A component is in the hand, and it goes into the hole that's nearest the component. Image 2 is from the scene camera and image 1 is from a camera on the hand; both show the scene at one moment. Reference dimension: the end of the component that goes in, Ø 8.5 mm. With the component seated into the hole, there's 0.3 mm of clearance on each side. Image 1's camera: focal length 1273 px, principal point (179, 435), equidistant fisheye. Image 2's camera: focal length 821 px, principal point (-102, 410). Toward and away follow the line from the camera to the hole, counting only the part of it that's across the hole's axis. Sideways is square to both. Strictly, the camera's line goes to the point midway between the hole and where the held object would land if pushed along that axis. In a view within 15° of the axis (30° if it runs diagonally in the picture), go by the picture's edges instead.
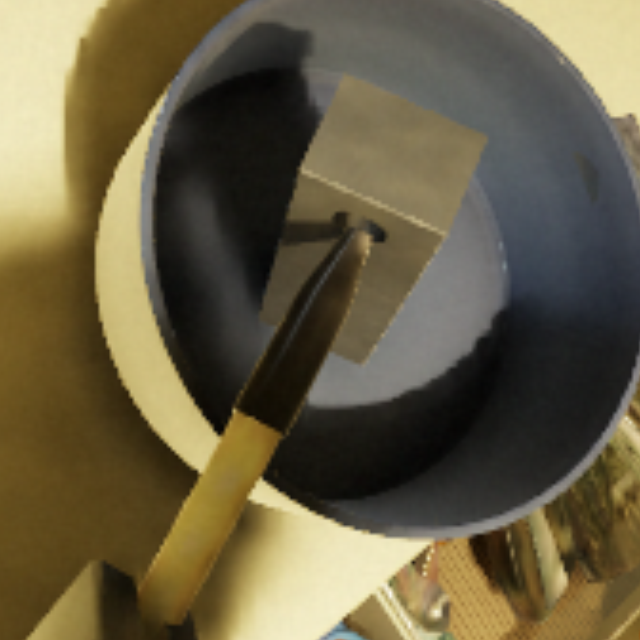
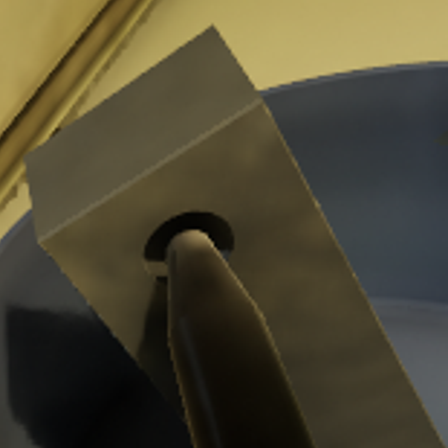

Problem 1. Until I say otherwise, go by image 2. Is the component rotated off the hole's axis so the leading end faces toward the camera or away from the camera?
toward
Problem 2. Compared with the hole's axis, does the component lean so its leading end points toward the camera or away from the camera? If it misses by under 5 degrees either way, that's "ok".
toward
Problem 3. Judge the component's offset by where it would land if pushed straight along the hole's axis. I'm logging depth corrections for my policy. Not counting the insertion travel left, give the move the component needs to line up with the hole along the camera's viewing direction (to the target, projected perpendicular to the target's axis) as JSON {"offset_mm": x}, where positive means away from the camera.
{"offset_mm": 2}
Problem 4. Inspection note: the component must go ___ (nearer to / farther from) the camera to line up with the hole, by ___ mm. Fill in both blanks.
Farther from, 2 mm
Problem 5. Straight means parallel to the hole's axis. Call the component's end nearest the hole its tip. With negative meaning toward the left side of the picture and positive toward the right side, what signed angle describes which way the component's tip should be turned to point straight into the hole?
-2°
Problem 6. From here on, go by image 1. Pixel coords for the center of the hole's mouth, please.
(360, 227)
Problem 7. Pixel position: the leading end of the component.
(360, 232)
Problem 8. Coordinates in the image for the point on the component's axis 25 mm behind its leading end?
(286, 372)
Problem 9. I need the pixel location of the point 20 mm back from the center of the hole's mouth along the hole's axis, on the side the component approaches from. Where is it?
(310, 337)
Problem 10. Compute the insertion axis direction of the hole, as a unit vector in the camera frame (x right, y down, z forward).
[0.42, -0.89, 0.19]
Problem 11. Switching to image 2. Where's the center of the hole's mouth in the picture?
(188, 249)
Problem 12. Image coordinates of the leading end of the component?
(187, 244)
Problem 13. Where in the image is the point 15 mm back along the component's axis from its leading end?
(223, 355)
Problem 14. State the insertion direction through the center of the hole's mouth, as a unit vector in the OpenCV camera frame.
[0.03, -0.70, 0.71]
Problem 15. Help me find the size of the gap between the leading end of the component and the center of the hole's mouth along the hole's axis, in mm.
2
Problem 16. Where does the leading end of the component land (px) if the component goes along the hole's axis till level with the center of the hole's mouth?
(184, 236)
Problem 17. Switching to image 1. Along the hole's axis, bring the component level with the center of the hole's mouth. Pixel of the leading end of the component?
(364, 224)
